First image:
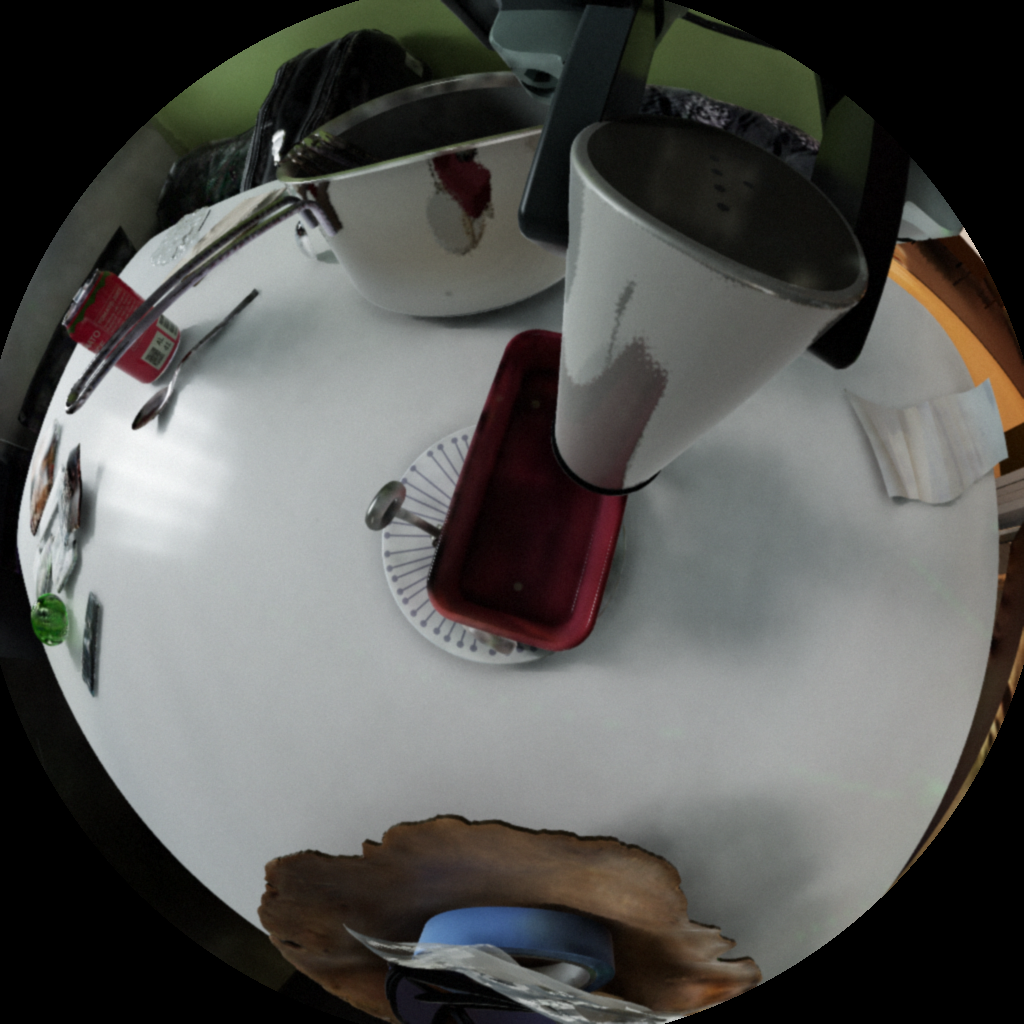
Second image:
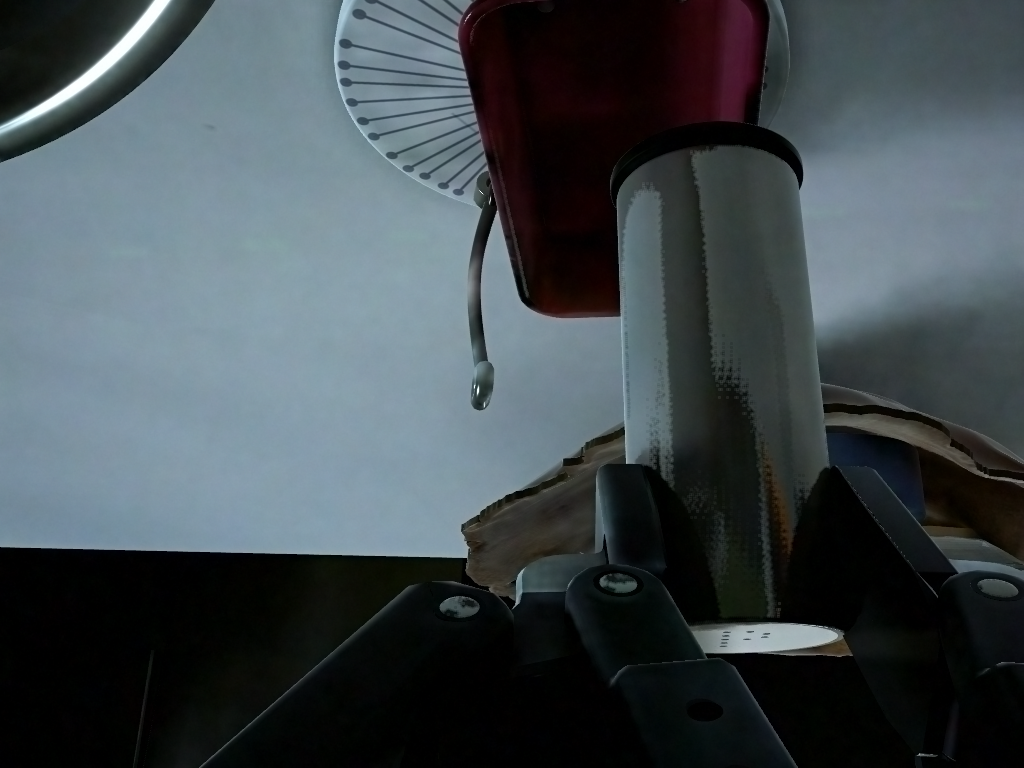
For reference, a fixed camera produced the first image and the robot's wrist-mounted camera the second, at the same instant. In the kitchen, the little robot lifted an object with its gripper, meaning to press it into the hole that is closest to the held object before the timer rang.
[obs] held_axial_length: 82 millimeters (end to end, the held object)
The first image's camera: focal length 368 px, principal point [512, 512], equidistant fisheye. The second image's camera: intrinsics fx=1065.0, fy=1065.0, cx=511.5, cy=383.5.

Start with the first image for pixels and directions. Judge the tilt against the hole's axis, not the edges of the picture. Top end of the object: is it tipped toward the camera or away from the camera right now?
toward

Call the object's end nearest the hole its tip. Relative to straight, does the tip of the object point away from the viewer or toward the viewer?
away

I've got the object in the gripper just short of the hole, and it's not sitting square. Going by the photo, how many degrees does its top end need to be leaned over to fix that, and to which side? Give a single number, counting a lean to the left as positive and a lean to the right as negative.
2°

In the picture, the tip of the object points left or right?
left

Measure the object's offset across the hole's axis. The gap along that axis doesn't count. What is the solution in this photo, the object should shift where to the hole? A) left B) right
A

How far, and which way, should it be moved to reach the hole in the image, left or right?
15.8 mm left

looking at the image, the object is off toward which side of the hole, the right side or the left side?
the right side

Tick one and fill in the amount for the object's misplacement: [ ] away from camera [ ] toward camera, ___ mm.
Away from camera, 10.9 mm

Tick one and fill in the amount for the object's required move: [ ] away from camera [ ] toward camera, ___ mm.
Toward camera, 10.9 mm

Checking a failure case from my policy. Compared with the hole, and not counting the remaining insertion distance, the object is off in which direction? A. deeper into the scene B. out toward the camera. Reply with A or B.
A
